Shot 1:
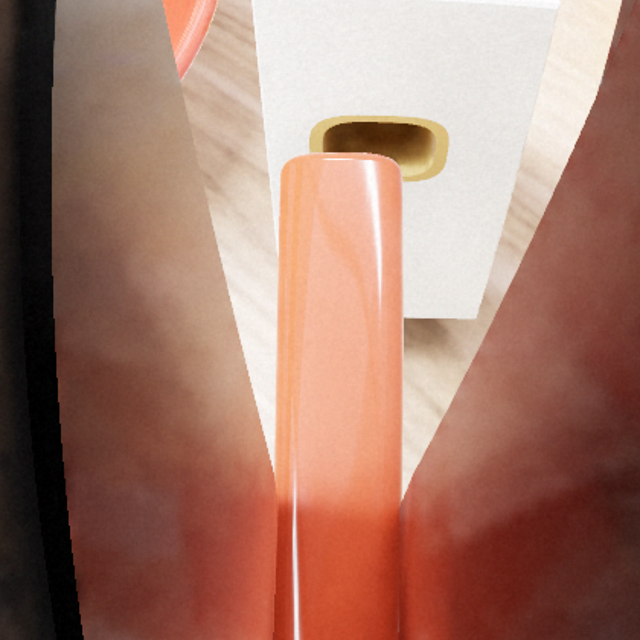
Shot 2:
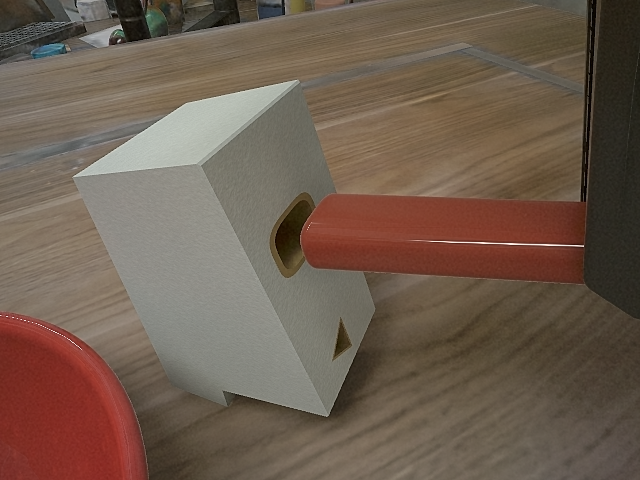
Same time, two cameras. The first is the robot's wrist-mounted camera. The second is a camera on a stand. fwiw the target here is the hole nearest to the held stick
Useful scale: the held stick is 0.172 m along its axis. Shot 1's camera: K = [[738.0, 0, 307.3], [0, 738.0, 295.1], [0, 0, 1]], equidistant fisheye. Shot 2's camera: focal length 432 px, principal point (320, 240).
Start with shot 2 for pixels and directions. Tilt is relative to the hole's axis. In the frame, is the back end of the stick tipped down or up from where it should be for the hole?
down

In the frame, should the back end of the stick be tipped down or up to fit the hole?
up

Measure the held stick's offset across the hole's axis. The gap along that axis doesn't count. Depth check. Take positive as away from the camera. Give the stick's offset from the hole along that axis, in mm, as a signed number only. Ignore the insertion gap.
-9

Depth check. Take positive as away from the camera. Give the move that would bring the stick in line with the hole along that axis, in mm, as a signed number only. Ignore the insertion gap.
+9

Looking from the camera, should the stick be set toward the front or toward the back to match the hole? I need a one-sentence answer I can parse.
It should be set toward the back.

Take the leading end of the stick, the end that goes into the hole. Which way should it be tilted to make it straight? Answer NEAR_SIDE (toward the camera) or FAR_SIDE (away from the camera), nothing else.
FAR_SIDE

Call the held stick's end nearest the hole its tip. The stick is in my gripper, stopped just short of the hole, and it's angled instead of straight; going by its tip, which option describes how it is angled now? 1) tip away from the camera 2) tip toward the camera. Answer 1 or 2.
2

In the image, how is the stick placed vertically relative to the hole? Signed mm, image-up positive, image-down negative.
+1 mm

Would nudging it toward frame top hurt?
Yes

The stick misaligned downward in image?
No
